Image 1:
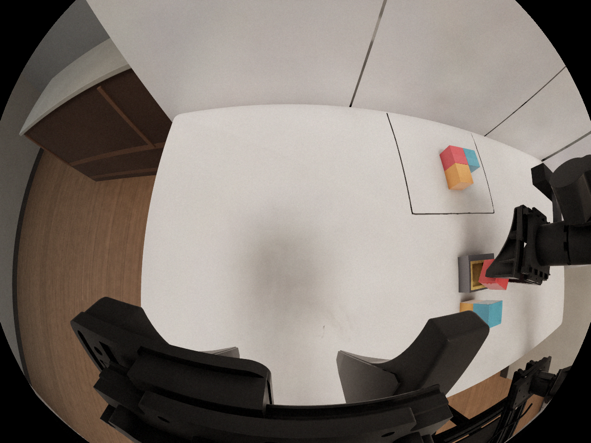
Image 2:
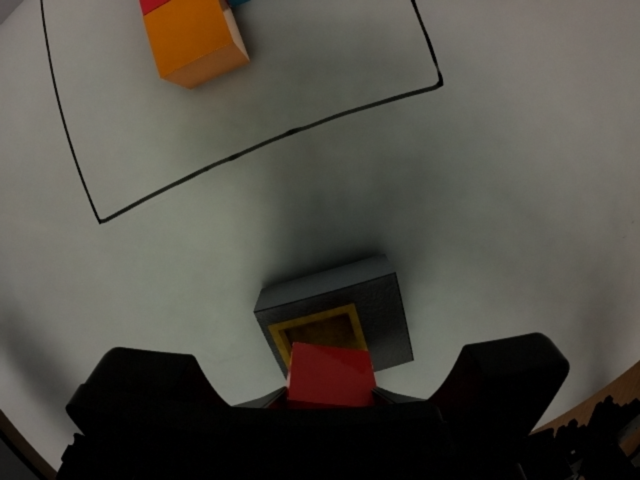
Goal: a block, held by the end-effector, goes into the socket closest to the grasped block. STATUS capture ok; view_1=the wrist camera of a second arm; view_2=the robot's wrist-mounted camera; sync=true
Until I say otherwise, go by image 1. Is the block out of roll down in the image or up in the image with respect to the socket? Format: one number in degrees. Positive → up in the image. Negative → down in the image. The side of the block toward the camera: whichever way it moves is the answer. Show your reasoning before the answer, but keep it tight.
Across its leading end, its midline runs from (484, 285) to (490, 264)
Matched to the socket, that would run from (487, 286) to (487, 263)
So it's rolled about 27° up in the image
=> +27
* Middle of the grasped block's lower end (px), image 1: (487, 274)
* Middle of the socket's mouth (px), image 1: (479, 274)
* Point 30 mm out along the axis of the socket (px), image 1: (491, 273)
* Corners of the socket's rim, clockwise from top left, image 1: (472, 263), (485, 262), (486, 284), (472, 287)
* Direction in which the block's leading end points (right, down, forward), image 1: [0.00, 0.21, 0.98]
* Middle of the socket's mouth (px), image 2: (322, 349)
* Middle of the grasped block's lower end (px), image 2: (324, 373)
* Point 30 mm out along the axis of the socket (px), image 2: (324, 383)
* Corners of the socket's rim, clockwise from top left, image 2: (277, 330), (347, 312), (364, 365), (301, 381)
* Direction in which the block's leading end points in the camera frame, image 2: [-0.02, -0.33, 0.94]
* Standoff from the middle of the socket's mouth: 20.0 mm
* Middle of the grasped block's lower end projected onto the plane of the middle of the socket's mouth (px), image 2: (323, 352)
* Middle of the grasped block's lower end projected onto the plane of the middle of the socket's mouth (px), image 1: (479, 275)
